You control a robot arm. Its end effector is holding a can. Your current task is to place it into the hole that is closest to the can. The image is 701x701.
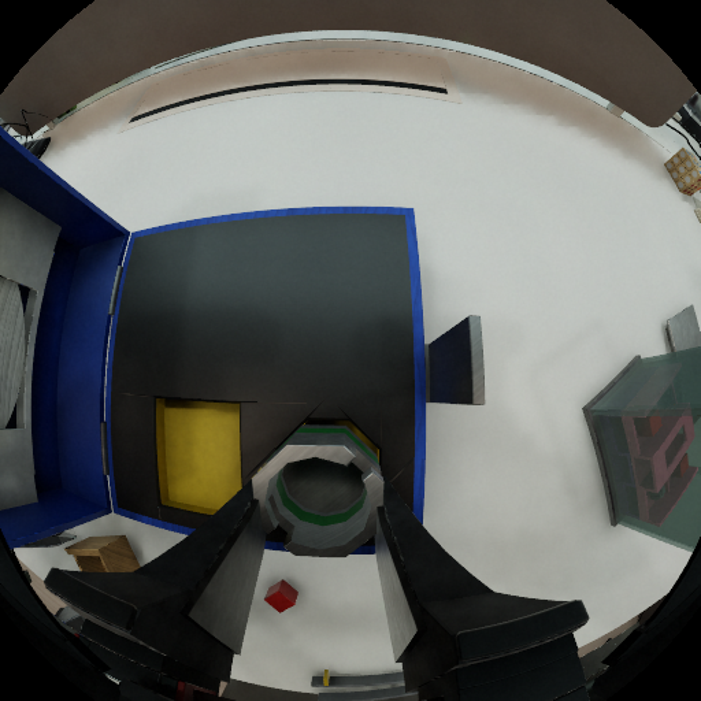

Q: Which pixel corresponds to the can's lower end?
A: [324, 473]
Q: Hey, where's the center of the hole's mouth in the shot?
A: [327, 470]
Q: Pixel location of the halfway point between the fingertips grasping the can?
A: [322, 486]
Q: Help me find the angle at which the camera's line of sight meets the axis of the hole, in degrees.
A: 15°
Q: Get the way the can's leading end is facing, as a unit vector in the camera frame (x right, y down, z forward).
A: [0.00, 0.04, 1.00]
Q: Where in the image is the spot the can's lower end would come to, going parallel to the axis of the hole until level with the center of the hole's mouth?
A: [326, 470]
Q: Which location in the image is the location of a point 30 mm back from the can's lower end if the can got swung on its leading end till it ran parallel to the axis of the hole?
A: [316, 497]
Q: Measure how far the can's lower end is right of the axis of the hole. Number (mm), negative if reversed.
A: -0.7
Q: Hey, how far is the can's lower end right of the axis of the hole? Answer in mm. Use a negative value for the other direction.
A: -0.7
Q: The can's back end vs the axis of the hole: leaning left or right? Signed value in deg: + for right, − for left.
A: +2
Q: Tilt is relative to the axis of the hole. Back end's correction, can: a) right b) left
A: b
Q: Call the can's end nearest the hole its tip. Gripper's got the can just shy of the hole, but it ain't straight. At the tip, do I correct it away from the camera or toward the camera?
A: Away
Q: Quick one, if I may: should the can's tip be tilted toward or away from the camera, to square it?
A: Away
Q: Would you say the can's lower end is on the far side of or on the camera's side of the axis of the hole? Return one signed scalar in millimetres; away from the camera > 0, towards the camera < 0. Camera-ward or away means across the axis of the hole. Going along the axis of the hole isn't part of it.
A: 0.0
